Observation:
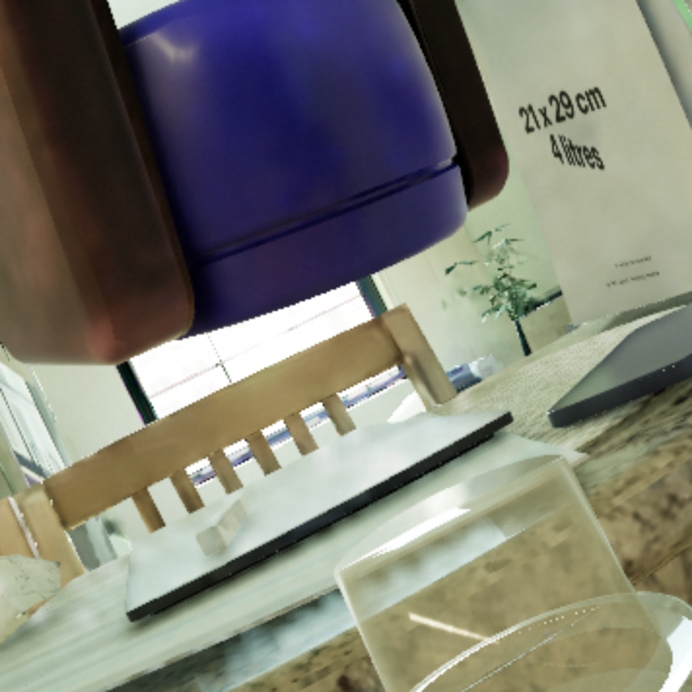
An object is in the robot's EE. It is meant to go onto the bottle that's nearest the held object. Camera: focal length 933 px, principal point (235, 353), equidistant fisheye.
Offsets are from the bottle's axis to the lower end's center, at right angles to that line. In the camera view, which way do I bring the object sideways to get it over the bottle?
To the right
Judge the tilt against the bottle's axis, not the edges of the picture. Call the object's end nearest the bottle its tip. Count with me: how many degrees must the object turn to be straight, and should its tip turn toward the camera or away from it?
10.7 degrees, toward the camera.
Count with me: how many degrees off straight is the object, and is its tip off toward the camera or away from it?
10.7 degrees, away from the camera.
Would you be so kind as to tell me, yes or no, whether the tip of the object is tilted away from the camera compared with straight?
Yes
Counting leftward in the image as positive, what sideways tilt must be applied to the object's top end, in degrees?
6.6°
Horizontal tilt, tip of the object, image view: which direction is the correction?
Right
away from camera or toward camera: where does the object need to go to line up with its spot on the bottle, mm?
away from camera, 6.4 mm
